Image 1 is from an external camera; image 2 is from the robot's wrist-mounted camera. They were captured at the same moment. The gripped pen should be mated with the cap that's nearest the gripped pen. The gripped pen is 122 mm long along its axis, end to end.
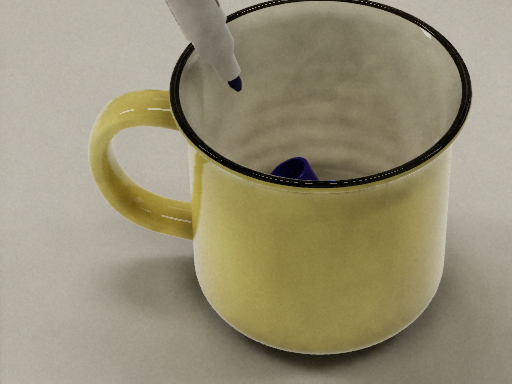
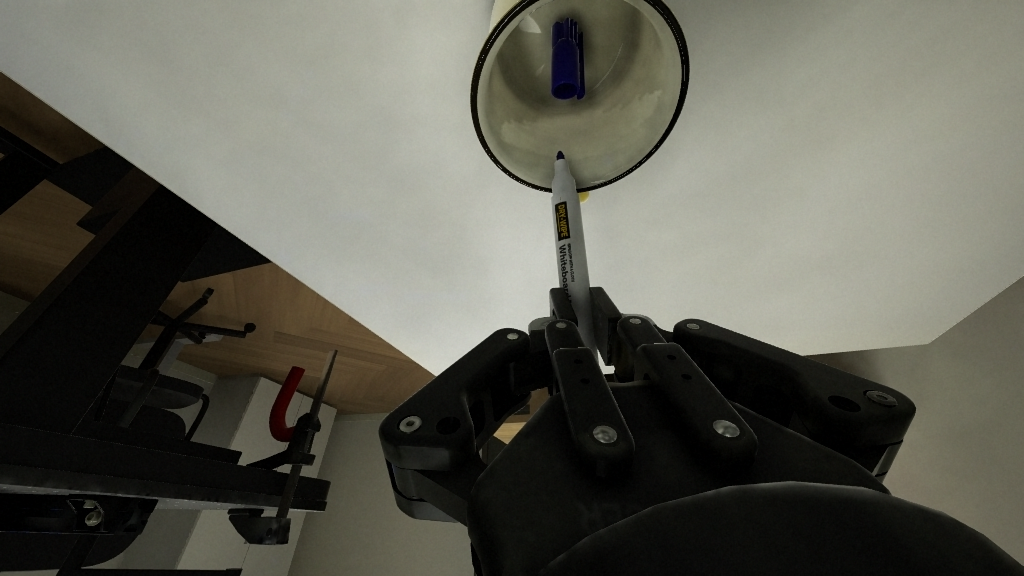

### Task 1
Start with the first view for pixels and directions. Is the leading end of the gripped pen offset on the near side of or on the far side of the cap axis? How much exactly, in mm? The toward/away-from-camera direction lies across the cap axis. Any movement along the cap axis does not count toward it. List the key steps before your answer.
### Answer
The first view: leading end at x=239, y=90, cap at x=287, y=172
The second view: leading end at x=559, y=150, cap at x=565, y=90
Let g be the gap along the axis, d the offset away from the first view's camera, and s the offset to the right in the first view
s ≈ 1.7 mm
In the first view it looks 31.4 mm out along the axis: 0.87 g + 0.5 d = 31.4
In the second view it looks -3.3 mm across the axis (right is positive): -0.88 d - 0.48 s = -3.3
Solving: g = 34.5 mm, d = 2.8 mm
Final answer: Far side, 2.8 mm
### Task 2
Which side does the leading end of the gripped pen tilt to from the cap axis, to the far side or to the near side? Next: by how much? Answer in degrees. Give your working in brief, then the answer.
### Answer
If it were straight, the gripped pen would be seen about 64° from end-on
It's seen about 55° from end-on
Its tail end leans 64 - 55 = 9° to the near side, so its leading end points to the far side
Final answer: Far side, 9°
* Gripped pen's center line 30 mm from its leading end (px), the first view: x=202, y=22
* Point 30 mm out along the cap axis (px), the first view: x=244, y=107
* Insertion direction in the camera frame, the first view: [0.49, 0.71, 0.50]
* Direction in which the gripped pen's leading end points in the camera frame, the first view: [0.38, 0.68, 0.62]
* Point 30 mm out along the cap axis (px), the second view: x=565, y=142
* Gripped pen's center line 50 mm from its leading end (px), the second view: x=569, y=236
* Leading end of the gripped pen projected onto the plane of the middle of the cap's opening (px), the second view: x=559, y=91
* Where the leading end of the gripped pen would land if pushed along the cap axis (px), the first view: x=289, y=166
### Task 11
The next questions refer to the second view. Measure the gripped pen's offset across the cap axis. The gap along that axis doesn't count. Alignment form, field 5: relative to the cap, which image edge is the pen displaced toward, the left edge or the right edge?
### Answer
Left edge
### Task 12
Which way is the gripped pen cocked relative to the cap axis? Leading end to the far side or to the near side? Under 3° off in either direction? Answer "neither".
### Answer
Far side
